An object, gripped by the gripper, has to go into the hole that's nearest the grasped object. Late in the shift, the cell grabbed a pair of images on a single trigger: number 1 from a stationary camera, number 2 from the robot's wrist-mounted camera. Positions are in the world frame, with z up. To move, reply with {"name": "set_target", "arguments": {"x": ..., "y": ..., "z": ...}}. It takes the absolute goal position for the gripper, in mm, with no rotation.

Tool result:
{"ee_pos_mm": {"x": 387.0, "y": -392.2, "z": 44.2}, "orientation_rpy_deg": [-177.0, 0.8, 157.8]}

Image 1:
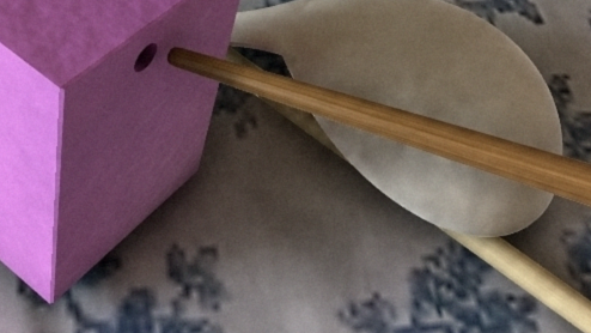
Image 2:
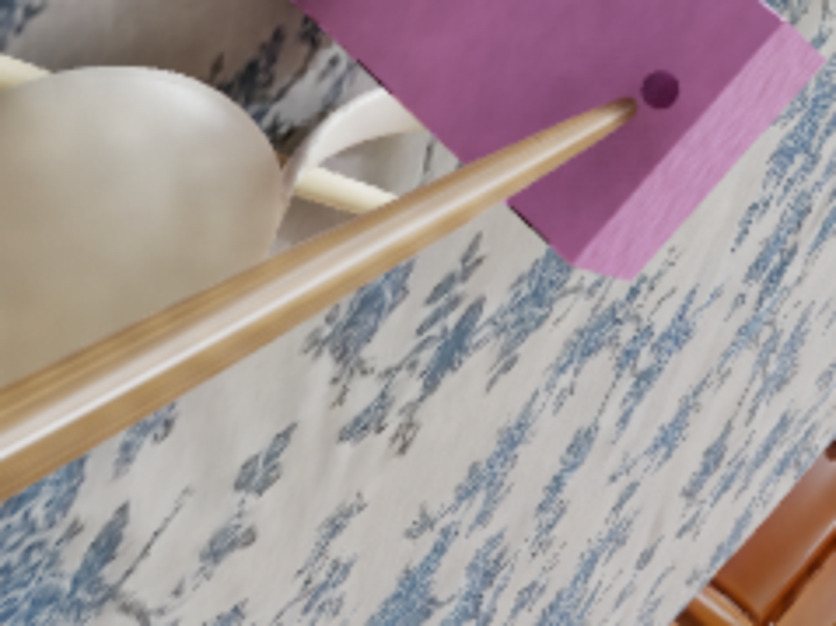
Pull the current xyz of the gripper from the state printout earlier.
{"x": 387.0, "y": -392.2, "z": 44.2}
